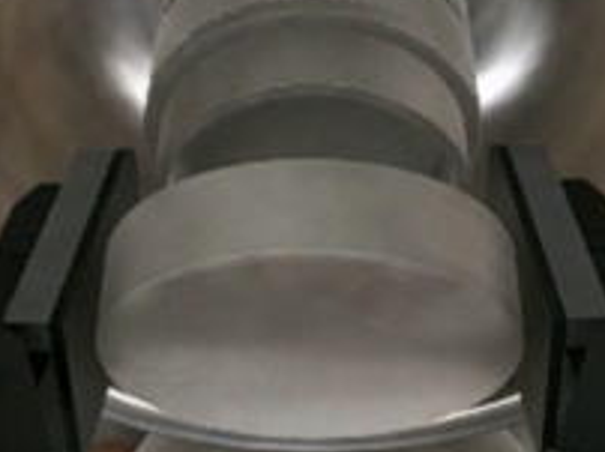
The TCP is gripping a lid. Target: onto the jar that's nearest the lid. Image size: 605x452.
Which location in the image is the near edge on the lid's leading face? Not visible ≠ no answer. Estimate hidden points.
(311, 157)
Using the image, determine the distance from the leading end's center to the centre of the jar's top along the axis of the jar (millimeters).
12.9
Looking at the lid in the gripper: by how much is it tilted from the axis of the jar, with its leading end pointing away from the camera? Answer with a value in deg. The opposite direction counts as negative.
-11
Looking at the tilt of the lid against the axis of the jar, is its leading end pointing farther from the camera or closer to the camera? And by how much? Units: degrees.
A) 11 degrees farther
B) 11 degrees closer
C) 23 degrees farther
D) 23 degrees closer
B
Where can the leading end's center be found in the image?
(310, 268)
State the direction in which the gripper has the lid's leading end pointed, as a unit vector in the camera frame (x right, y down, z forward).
[0.00, -0.78, 0.63]
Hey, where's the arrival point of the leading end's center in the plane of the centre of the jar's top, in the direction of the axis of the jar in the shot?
(311, 192)
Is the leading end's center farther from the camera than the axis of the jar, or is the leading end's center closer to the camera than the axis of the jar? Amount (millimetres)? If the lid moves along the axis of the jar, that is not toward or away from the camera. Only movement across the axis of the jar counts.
1.8 mm closer
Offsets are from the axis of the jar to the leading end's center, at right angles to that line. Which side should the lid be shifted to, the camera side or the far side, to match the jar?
The far side, 1.8 mm.
